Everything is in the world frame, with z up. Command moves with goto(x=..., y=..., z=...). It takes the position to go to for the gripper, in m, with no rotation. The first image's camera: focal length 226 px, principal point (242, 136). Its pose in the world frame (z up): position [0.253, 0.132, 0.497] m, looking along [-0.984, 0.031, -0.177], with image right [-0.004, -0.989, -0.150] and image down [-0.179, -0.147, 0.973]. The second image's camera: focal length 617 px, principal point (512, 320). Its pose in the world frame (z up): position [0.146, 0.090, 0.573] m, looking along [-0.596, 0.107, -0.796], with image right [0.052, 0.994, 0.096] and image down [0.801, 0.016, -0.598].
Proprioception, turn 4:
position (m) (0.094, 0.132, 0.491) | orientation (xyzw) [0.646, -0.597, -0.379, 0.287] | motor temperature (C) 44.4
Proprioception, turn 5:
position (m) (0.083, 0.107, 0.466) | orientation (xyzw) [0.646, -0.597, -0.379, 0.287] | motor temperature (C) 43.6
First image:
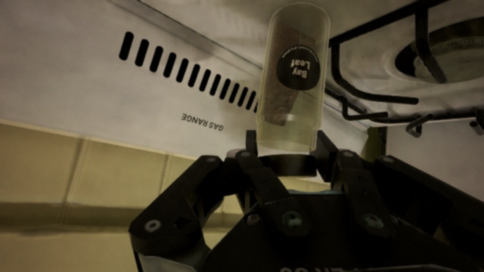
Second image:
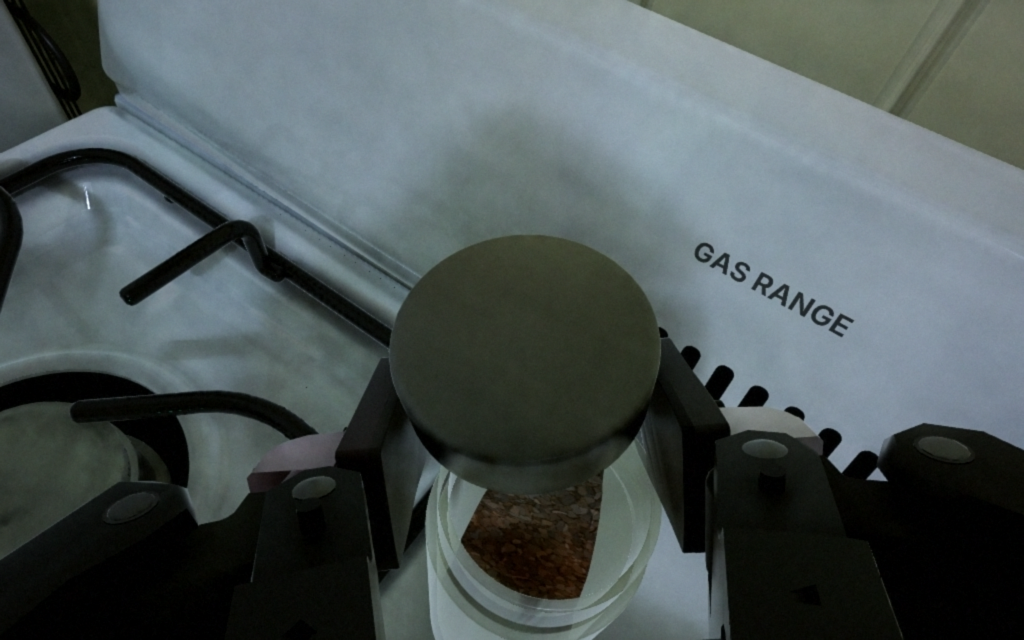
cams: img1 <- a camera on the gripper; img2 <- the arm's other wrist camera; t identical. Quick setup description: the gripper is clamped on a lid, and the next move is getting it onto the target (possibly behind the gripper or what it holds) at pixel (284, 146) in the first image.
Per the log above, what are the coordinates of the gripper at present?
(0.083, 0.107, 0.466)
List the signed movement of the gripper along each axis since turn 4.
(-0.011, -0.025, -0.025)
